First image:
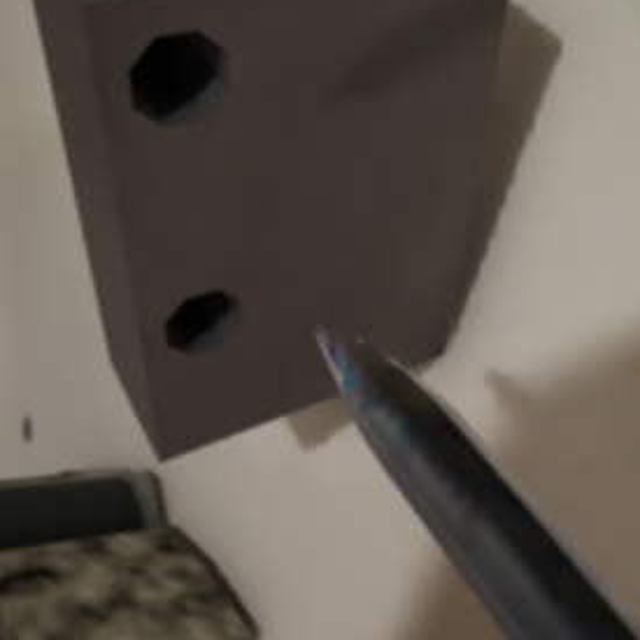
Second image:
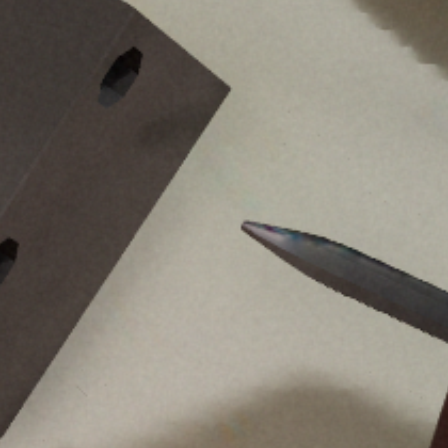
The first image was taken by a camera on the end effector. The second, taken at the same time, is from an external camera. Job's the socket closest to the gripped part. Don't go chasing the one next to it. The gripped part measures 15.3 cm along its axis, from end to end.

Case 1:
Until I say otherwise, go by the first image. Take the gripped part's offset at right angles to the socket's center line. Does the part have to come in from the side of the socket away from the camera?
Yes
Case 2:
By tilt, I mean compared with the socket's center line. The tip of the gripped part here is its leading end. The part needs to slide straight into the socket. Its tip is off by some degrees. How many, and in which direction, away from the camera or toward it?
7 degrees, away from the camera.
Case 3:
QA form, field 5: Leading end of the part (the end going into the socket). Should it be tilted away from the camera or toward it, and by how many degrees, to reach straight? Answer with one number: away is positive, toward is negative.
-7°
